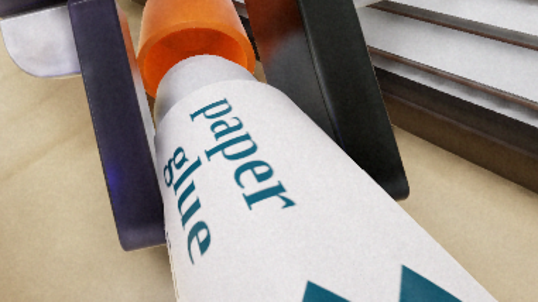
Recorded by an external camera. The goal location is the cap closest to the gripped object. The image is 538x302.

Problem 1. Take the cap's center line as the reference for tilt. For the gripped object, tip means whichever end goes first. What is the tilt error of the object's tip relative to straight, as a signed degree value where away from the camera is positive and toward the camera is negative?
+14°
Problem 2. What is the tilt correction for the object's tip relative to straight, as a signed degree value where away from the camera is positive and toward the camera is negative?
-14°
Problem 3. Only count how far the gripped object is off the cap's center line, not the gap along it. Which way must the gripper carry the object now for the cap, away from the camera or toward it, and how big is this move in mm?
Toward the camera, 3.6 mm.
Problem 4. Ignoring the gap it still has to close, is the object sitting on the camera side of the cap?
No
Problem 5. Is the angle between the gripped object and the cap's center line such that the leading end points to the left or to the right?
left
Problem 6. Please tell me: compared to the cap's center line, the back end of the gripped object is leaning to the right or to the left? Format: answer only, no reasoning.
right
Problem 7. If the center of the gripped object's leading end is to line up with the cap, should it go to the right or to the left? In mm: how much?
left, 0.8 mm
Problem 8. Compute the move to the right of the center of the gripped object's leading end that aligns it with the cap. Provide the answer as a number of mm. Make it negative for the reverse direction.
-0.8
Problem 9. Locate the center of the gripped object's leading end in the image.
(201, 96)
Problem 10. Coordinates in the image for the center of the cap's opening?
(194, 69)
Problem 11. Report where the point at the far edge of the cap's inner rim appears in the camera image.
(198, 104)
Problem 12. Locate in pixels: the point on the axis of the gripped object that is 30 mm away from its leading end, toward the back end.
(258, 207)
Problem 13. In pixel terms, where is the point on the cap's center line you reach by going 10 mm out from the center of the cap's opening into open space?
(198, 101)
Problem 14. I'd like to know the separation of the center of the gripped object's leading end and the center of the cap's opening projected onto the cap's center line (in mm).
5.3 mm
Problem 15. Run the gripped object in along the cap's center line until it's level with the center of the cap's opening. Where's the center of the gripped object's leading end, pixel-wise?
(199, 80)
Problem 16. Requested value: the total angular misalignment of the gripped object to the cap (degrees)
18°
